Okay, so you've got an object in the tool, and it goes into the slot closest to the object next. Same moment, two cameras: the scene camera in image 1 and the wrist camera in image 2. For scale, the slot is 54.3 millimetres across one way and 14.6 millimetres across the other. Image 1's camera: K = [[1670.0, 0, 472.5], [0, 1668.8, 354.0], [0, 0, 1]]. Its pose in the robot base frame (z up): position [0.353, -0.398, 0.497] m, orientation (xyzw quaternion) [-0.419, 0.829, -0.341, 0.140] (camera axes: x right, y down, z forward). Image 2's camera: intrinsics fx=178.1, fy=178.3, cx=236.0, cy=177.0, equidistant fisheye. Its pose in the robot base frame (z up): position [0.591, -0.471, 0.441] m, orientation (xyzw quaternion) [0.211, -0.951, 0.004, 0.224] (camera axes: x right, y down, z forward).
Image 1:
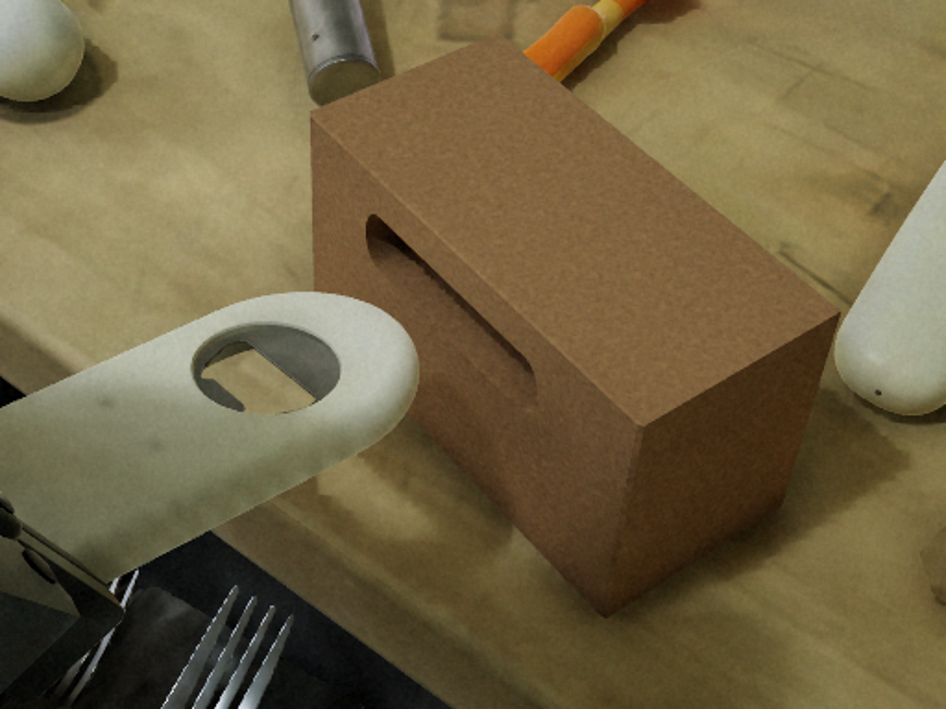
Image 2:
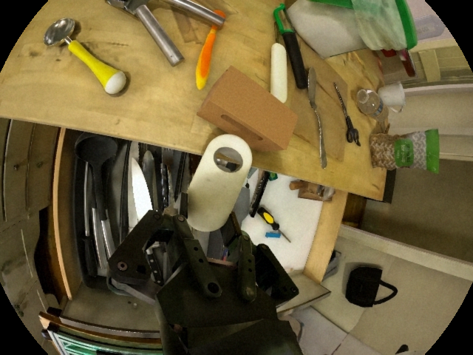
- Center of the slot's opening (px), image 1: [447, 311]
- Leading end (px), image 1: [394, 325]
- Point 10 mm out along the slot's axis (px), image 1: [405, 332]
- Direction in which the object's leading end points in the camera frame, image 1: [0.79, -0.41, 0.45]
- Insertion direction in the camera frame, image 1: [0.79, -0.42, 0.45]
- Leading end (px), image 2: [238, 136]
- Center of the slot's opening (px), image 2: [242, 128]
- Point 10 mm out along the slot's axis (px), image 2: [238, 135]
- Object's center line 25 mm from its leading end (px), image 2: [228, 158]
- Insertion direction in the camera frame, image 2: [0.40, -0.91, 0.10]
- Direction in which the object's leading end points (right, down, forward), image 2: [0.40, -0.91, 0.11]
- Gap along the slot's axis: 12.0 mm
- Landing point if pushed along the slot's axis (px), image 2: [242, 127]
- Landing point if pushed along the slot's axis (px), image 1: [445, 300]
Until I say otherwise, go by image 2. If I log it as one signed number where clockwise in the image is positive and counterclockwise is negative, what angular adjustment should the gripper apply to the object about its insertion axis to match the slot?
14°
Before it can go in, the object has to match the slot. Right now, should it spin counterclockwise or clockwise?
clockwise
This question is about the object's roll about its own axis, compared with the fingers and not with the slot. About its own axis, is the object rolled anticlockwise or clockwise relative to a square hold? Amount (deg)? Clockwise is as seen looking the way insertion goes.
Anticlockwise, 13°
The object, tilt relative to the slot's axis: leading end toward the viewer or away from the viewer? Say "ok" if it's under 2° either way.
ok
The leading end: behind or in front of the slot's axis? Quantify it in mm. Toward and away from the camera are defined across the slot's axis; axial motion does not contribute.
In front, 2.5 mm
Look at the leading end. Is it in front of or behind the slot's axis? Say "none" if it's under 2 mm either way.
In front
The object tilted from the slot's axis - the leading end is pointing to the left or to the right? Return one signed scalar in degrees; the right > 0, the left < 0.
0
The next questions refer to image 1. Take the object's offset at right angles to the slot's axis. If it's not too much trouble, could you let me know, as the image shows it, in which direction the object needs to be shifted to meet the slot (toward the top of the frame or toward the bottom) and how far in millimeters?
Toward the bottom of the frame, 2.1 mm
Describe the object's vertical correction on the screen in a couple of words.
Move it down
